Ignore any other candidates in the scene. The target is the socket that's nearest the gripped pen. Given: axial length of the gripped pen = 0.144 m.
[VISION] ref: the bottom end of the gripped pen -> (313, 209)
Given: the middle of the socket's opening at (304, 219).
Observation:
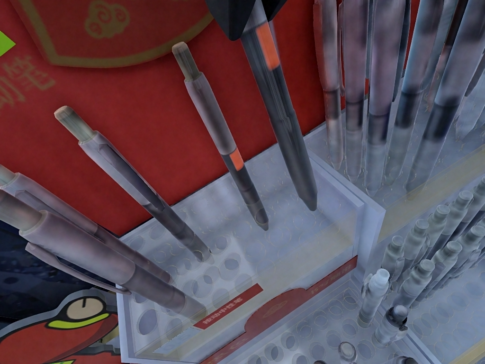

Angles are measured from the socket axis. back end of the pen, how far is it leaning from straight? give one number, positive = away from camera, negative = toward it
+12°
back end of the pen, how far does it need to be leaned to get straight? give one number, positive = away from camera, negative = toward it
-12°
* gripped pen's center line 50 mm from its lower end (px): (287, 131)
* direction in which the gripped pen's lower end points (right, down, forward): [0.39, 0.72, 0.57]
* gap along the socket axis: 10.4 mm
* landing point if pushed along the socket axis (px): (314, 218)
